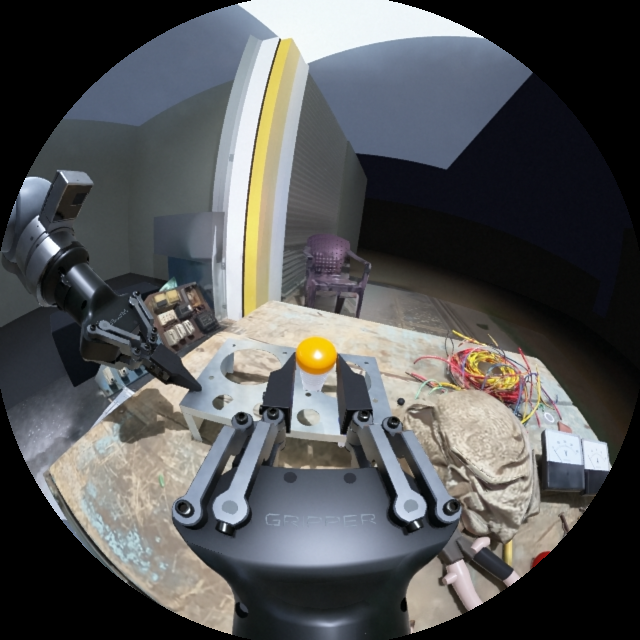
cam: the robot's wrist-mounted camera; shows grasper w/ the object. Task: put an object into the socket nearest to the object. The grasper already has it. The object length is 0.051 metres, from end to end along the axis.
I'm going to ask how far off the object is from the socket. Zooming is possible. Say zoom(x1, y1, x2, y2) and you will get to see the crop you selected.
zoom(240, 320, 370, 450)
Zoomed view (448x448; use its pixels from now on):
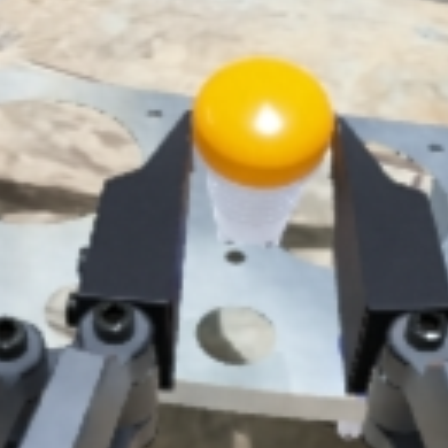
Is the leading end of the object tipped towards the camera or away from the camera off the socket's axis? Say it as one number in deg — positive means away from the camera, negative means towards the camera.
20
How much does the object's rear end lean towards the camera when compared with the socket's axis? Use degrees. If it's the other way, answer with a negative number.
20
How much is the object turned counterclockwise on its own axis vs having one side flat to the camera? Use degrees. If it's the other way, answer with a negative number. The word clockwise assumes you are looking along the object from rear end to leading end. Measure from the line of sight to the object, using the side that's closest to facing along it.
5
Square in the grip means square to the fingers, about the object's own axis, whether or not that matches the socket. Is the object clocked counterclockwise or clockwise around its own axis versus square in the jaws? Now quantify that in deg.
0°
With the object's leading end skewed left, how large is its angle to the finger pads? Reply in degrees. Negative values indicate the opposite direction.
0
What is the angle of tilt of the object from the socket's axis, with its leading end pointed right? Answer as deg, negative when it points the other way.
0
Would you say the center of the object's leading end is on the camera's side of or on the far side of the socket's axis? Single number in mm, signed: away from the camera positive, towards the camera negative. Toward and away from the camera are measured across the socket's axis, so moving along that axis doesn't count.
4.0
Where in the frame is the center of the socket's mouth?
(235, 334)
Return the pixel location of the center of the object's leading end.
(249, 227)
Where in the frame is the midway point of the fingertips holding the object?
(261, 117)
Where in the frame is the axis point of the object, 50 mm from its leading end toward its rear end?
(265, 101)
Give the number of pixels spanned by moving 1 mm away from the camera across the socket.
2.8
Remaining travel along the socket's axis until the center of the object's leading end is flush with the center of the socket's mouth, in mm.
35.1 mm
